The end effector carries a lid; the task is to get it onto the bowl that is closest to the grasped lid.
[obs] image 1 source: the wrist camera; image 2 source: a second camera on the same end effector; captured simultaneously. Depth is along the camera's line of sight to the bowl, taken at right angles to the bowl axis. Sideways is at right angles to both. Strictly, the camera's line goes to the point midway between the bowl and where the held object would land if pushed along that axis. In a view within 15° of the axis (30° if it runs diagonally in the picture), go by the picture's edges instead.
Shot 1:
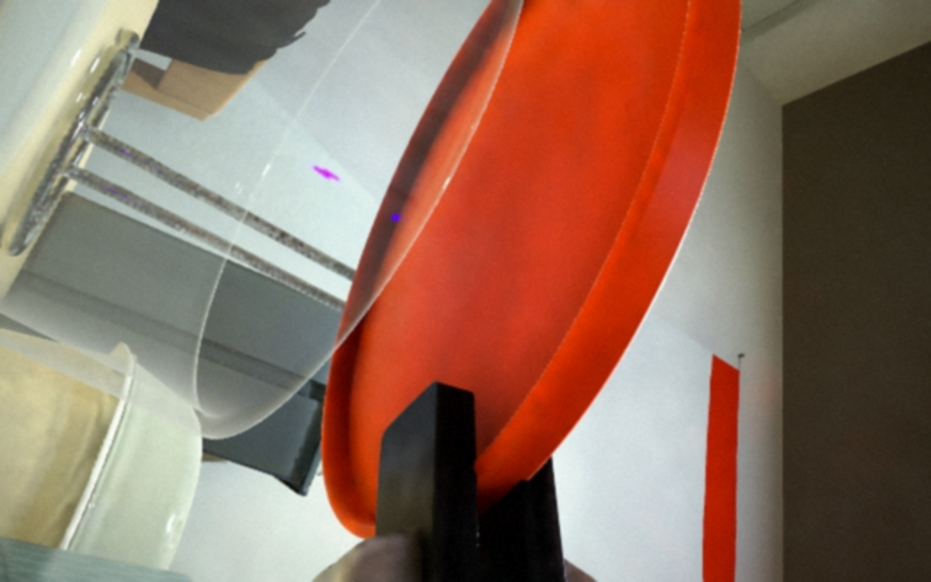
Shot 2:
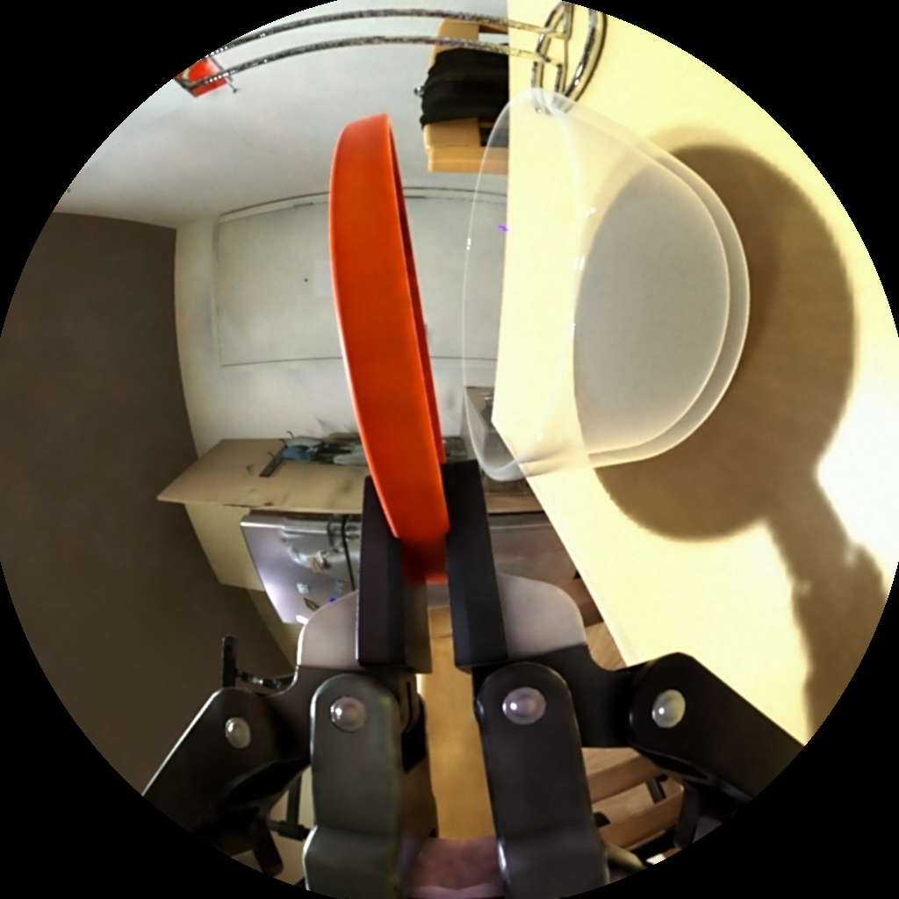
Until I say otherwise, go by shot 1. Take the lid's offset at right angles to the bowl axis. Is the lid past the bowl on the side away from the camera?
No
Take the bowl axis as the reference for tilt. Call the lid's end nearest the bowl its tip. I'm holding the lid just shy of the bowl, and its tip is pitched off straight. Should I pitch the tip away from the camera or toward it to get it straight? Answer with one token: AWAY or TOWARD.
TOWARD
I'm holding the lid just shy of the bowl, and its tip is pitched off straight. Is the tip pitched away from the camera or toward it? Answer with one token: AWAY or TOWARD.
AWAY
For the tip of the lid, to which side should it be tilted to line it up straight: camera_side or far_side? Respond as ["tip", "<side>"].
["tip", "camera_side"]
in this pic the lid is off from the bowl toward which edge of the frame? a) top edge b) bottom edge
a
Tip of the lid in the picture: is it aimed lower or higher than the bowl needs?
lower
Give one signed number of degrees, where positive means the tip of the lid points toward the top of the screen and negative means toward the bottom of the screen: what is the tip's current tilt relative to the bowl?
-7
